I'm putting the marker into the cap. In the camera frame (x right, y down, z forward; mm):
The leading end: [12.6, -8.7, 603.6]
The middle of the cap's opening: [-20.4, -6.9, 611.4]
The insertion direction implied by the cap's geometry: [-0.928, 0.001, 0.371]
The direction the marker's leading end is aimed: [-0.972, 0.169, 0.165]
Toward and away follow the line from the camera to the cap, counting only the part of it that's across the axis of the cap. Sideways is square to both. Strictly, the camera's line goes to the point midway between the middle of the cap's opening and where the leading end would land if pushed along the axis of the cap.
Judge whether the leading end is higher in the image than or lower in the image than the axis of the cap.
higher

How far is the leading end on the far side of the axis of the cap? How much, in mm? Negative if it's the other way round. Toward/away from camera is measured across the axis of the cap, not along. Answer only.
5.0

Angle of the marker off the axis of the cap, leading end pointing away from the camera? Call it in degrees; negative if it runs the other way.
-12

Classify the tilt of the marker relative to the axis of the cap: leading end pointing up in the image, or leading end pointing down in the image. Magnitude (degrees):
down, 9°
